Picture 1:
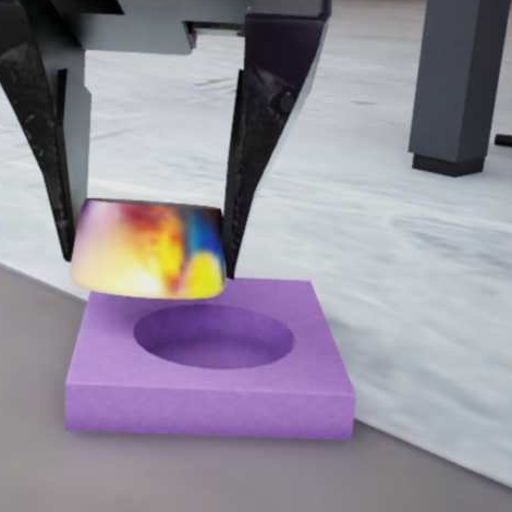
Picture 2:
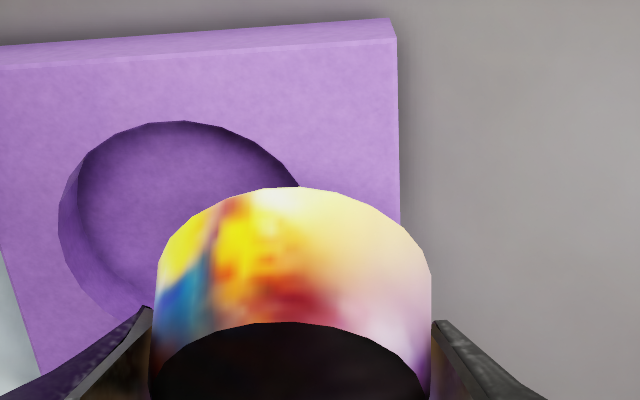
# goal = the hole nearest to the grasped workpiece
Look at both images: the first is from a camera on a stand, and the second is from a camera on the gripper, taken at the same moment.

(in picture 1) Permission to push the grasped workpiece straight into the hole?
No. Tilt the grasped workpiece's back end 13° closer to the camera, pivoting on its leading end. Shift the grasped workpiece 24.6 mm right and 2.0 mm closer to the camera. Then guide it straight in.
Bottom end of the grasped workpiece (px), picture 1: (147, 287)
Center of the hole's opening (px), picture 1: (213, 334)
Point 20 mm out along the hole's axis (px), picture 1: (217, 281)
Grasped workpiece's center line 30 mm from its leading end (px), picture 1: (153, 203)
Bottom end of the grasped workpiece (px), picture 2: (294, 282)
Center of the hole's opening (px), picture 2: (187, 240)
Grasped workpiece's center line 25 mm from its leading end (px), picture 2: (289, 384)
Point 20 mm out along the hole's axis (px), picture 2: (172, 291)
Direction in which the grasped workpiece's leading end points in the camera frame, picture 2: [0.01, -0.66, 0.75]
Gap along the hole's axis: 15.8 mm
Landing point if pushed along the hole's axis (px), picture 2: (296, 243)
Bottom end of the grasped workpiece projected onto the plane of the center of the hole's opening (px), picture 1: (145, 328)

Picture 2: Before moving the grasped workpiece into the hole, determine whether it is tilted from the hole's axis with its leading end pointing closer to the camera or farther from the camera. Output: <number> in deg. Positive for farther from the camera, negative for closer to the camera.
-13

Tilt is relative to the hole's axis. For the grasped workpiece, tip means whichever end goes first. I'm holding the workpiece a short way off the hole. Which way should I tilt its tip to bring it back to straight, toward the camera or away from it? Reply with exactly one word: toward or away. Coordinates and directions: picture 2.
away

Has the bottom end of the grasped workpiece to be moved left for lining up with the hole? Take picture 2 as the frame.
Yes
